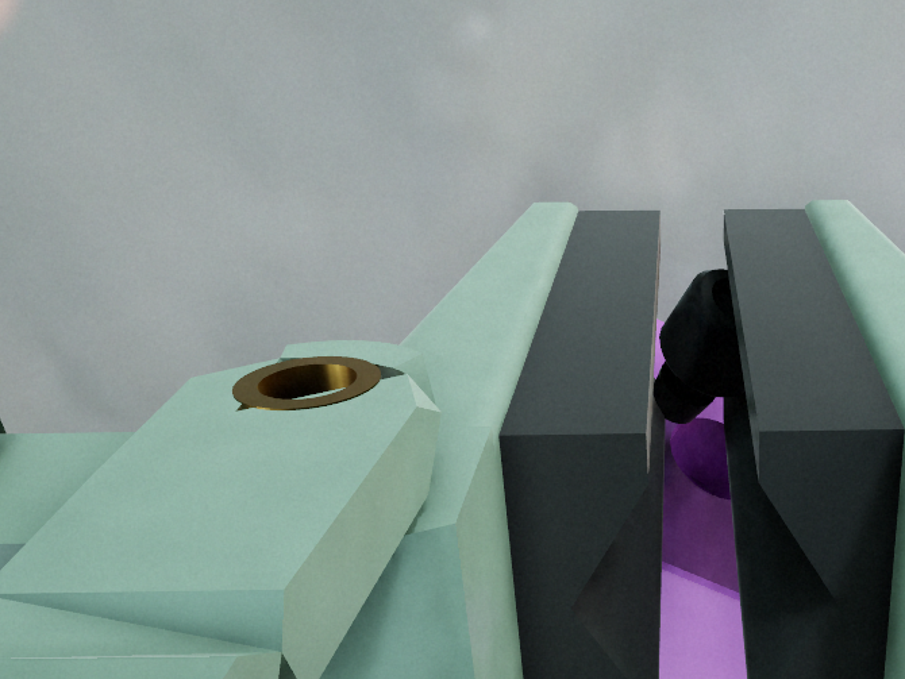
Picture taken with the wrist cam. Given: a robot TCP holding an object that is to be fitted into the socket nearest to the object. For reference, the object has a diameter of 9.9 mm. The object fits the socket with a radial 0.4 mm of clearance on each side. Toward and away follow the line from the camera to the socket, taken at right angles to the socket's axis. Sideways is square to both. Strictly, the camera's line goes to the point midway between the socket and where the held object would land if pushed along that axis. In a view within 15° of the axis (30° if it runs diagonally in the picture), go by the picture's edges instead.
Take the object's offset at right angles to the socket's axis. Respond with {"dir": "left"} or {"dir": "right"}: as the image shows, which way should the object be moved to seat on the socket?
{"dir": "right"}
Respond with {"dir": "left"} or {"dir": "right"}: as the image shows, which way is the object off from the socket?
{"dir": "left"}
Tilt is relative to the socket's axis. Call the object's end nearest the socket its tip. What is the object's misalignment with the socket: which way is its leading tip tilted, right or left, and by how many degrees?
Left, 2.0 degrees
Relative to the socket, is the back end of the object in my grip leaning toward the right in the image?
Yes
